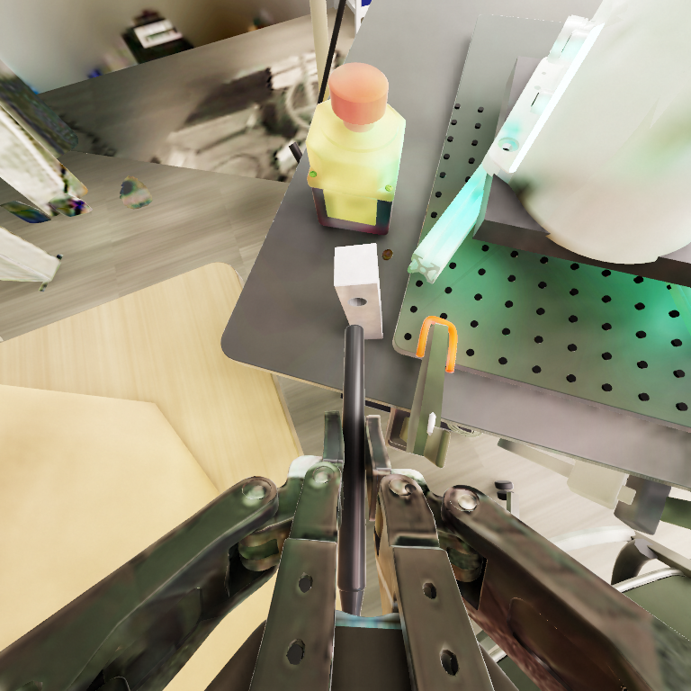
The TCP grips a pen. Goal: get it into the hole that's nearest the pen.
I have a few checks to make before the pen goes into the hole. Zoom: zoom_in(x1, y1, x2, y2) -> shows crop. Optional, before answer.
zoom_in(290, 280, 410, 400)
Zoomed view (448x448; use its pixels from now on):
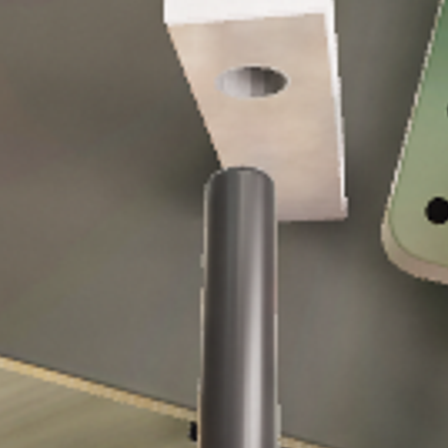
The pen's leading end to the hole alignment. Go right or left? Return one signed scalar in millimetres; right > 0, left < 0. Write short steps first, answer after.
Leading end at (241, 179), hole at (251, 82)
Gap along the axis ≈ 18.2 mm
Pushed straight in, it lands at (240, 75)
Its miss has a component of 11.4 px left
Scale that way ≈ 6.02 px/mm
Offset = 11.4 / 6.02 = 1.9 mm
=> +1.9
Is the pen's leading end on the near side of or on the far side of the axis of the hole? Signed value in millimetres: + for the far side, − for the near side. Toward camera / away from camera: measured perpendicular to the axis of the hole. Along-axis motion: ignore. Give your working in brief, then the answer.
Leading end at (241, 179), hole at (251, 82)
Gap along the axis ≈ 18.2 mm
Pushed straight in, it lands at (240, 75)
Its miss has a component of 7.1 px to the near side
Scale that way ≈ 2.78 px/mm
Offset = 7.1 / 2.78 = 2.6 mm
=> -2.6
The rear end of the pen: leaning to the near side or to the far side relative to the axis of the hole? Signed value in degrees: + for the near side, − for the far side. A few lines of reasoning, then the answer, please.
If it were straight, the pen would be seen about 69° from end-on
It's seen about 57° from end-on
Its rear end leans 69 - 57 = 12° to the near side, so its leading end points to the far side
=> +12
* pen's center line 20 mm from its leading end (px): (240, 291)
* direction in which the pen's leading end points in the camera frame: [0.02, -0.87, 0.49]
